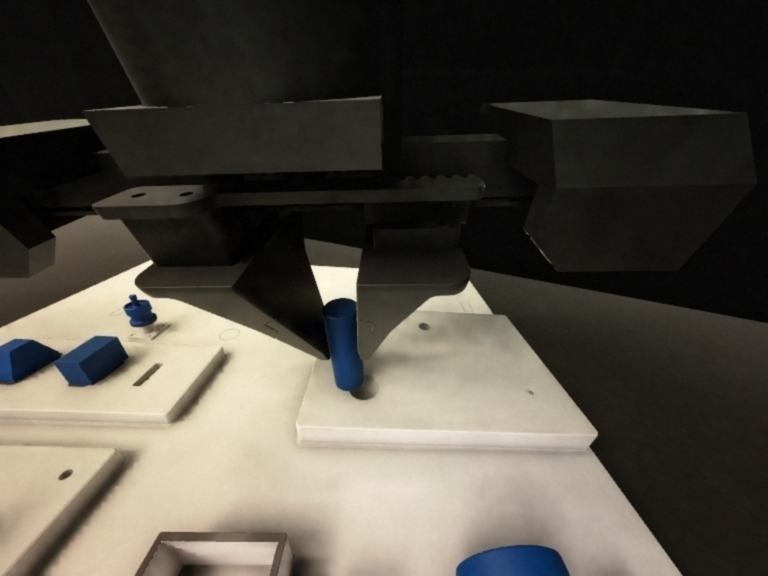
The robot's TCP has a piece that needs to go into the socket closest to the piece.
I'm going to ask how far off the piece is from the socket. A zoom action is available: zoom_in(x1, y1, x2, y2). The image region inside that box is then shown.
zoom_in(290, 300, 430, 440)
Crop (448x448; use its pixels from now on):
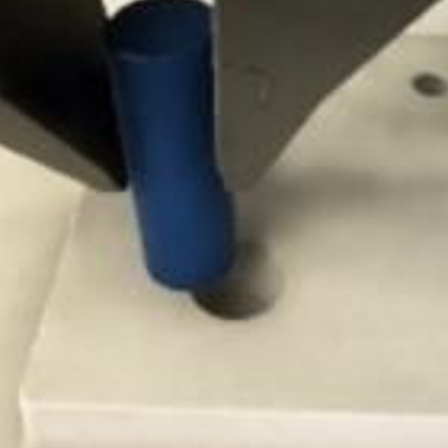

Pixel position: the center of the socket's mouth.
(236, 277)

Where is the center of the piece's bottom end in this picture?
(191, 252)

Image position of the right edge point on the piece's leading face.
(238, 249)

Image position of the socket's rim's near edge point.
(236, 319)

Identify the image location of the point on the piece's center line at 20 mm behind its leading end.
(180, 170)

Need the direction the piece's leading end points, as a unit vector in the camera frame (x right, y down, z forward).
[0.02, 0.85, 0.52]

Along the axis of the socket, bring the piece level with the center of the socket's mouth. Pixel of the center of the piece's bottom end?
(191, 264)

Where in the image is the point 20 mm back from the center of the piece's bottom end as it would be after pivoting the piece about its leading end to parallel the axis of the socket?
(192, 165)

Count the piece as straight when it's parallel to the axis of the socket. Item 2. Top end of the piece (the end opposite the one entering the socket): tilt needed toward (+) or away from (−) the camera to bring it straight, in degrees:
-3°

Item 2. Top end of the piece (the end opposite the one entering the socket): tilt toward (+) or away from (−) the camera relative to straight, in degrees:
3°

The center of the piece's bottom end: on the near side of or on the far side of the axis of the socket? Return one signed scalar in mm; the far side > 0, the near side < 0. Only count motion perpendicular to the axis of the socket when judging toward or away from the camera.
2.7

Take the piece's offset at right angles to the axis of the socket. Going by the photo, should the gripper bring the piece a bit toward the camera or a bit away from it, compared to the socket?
A bit toward the camera, 2.7 mm.

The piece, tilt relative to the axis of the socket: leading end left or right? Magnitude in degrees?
5° right

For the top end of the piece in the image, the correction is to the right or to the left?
right

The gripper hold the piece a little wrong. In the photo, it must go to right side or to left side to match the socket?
Right side

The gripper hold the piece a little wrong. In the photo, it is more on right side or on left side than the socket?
Left side
